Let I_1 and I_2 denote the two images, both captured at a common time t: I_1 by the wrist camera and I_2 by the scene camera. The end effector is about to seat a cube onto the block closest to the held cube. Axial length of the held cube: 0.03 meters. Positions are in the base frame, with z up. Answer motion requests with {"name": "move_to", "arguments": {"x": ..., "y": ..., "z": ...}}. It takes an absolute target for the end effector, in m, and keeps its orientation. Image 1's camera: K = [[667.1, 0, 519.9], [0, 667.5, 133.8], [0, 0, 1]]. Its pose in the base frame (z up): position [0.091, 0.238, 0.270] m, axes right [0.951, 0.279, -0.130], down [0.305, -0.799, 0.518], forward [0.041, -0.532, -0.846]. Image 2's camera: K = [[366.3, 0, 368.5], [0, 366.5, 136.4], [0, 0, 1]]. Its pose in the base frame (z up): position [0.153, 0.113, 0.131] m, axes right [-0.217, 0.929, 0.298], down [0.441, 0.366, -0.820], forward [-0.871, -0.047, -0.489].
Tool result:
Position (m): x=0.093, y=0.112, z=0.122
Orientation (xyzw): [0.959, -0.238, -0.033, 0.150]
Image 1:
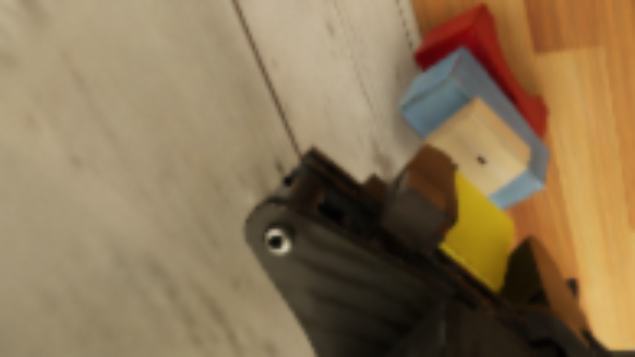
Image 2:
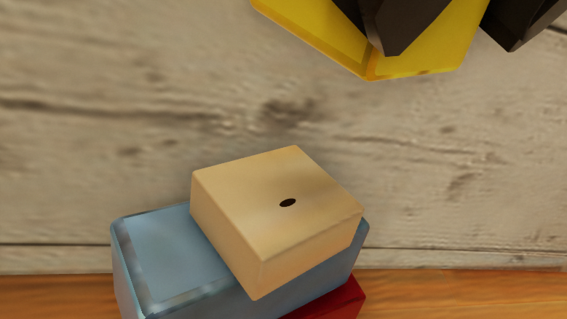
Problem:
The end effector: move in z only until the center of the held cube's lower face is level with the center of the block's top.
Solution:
{"name": "move_to", "arguments": {"x": 0.093, "y": 0.112, "z": 0.082}}

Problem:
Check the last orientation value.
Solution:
[0.959, -0.238, -0.033, 0.150]

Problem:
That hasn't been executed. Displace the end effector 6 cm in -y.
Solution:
{"name": "move_to", "arguments": {"x": 0.093, "y": 0.052, "z": 0.122}}
